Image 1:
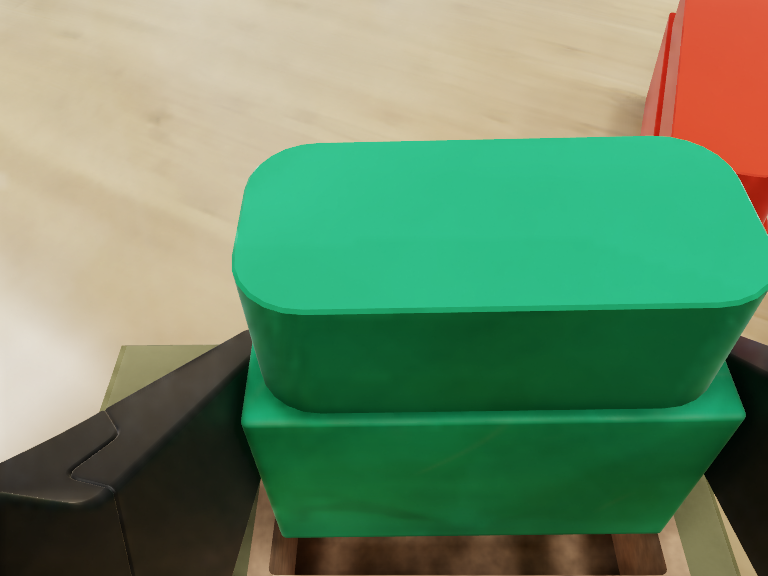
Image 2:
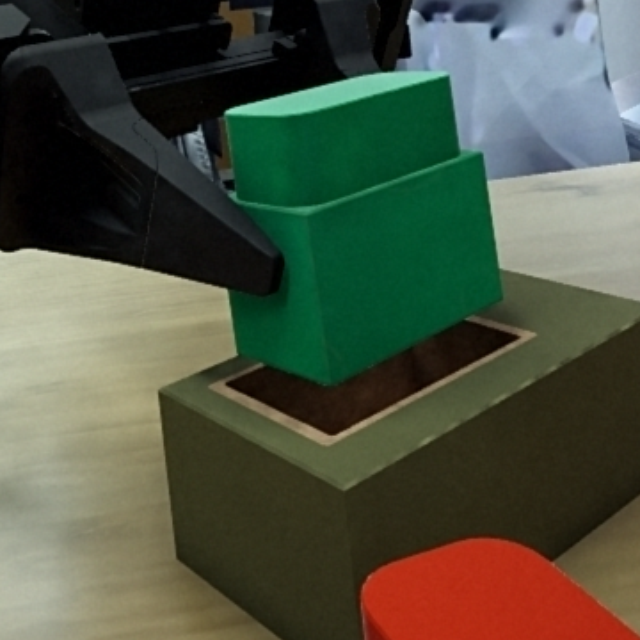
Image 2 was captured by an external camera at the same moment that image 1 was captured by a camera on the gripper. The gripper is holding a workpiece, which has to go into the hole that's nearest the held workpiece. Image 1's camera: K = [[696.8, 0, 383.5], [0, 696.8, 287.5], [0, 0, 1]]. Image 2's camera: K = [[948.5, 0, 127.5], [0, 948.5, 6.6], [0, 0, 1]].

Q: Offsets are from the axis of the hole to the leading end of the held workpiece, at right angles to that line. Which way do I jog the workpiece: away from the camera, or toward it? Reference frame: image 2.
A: away
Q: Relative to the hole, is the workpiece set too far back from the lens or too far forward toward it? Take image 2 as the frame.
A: Too far forward toward the lens, 1 mm.
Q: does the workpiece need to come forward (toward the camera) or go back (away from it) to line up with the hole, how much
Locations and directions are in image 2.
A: back, 1 mm
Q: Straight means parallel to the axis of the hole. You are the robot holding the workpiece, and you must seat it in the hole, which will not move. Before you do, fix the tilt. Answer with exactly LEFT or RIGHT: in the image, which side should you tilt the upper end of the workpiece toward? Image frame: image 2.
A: RIGHT
